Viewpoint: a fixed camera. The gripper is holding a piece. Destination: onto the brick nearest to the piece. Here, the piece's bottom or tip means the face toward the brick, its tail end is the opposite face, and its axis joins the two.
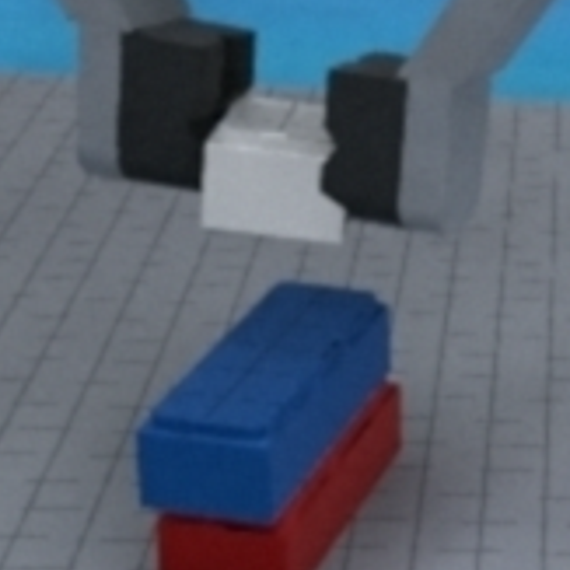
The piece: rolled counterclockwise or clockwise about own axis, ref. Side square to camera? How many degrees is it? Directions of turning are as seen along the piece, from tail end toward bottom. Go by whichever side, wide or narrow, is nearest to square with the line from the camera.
5 deg clockwise
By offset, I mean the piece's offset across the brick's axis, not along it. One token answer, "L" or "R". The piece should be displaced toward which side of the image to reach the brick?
L
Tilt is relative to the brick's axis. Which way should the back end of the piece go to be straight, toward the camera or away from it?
Toward the camera, by 6°.
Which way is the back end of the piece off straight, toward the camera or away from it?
Away from the camera, by 6°.
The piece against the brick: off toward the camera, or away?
away
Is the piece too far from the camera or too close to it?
Too far from the camera, by 3 mm.
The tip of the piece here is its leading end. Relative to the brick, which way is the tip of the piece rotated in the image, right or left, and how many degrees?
Left, 5 degrees
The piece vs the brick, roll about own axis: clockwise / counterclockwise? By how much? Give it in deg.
13 deg counterclockwise
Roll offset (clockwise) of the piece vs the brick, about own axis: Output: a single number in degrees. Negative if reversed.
-13
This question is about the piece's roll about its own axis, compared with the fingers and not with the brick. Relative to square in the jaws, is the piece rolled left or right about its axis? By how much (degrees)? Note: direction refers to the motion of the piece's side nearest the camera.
14 deg right
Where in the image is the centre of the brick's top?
(270, 347)
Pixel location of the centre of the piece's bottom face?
(281, 213)
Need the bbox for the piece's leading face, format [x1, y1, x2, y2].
[200, 184, 356, 244]
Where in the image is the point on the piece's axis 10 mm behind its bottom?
(287, 130)
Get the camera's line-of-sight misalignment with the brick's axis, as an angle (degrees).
68
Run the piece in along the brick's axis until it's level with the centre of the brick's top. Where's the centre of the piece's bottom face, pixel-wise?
(286, 338)
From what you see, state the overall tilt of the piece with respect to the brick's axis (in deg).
8
